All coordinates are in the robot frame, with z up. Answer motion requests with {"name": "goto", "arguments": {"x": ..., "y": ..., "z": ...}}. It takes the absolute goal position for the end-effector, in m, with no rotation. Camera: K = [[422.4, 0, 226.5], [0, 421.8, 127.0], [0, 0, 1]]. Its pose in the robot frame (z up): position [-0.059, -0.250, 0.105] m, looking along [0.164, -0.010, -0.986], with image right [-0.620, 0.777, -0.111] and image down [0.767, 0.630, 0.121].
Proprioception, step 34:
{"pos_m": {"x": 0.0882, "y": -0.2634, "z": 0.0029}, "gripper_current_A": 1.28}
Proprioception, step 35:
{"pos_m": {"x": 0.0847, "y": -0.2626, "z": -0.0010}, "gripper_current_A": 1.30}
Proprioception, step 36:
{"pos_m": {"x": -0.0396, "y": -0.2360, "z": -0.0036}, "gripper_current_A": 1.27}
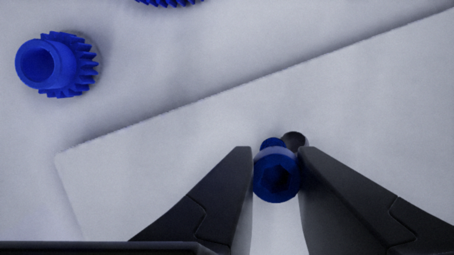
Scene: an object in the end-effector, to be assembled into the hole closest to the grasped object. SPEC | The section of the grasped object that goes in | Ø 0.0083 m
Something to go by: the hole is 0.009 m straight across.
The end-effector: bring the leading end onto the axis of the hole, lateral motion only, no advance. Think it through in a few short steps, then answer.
Now at {"x": -0.0396, "y": -0.2360, "z": -0.0036}
Move by {"x": -0.0046, "y": 0.0042, "z": 0.0000}
x: -0.0396 - 0.0046 = -0.0442
y: -0.2360 + 0.0042 = -0.2318
z: -0.0036 + 0.0000 = -0.0036
So: {"name": "goto", "arguments": {"x": -0.0442, "y": -0.2318, "z": -0.0036}}
